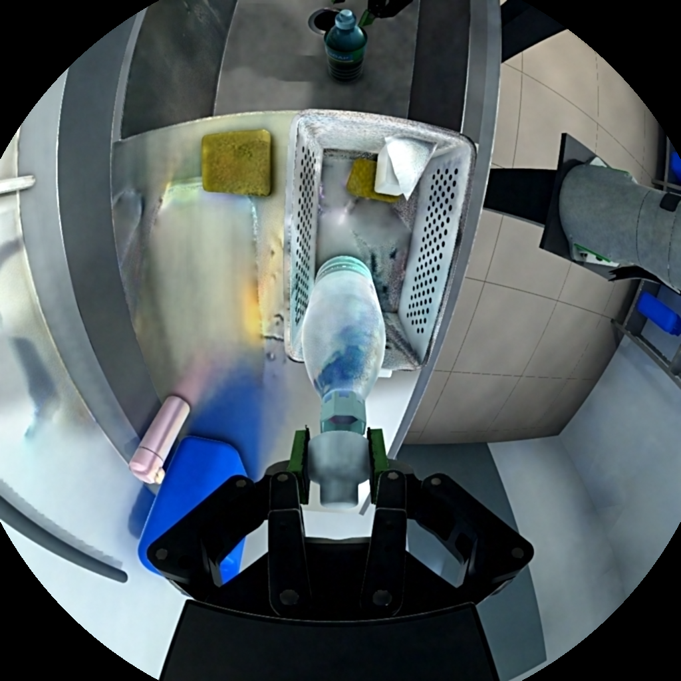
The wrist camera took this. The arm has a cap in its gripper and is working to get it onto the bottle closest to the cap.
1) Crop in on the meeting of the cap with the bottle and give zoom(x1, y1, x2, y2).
zoom(250, 420, 400, 570)
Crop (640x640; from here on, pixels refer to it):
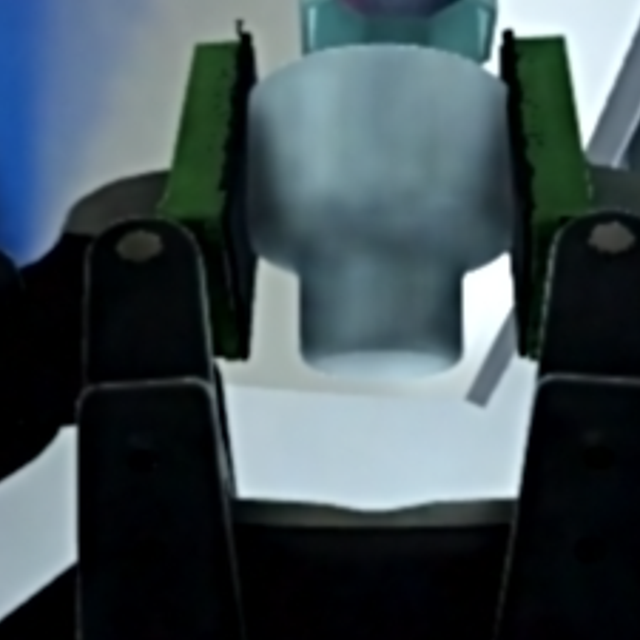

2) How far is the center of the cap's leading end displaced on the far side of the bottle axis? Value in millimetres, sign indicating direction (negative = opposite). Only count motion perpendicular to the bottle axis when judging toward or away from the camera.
-2.0

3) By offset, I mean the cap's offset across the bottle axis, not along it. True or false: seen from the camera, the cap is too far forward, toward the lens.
True

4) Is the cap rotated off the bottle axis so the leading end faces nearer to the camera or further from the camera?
nearer

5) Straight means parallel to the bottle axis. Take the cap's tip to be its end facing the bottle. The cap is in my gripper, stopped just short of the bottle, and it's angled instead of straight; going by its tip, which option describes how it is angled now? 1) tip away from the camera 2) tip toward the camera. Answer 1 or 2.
2
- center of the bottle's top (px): [397, 35]
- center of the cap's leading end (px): [380, 103]
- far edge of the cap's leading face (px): [380, 155]
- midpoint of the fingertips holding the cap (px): [381, 92]
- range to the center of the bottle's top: 16.2 cm
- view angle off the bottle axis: 51.6°
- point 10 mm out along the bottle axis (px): [397, 92]
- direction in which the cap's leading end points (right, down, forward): [-0.01, -0.66, 0.75]
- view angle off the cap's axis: 63.5°
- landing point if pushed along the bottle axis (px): [382, 26]
